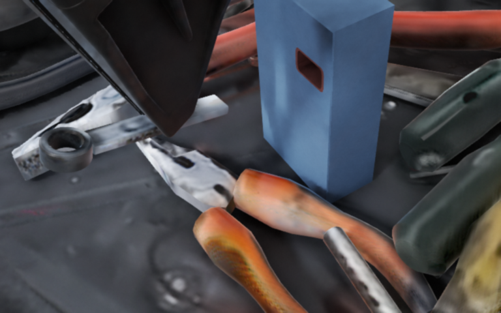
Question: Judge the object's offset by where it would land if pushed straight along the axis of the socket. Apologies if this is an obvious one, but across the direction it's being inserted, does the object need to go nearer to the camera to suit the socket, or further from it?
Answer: nearer
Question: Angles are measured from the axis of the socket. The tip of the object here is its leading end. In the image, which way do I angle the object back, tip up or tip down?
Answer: Tip up
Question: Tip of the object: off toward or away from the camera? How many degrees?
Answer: Away, 17.0°
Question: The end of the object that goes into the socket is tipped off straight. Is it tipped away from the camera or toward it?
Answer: away
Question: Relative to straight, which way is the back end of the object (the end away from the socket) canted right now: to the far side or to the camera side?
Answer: Camera side
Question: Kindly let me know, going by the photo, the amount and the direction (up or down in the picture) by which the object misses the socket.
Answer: Up, 2.0 mm
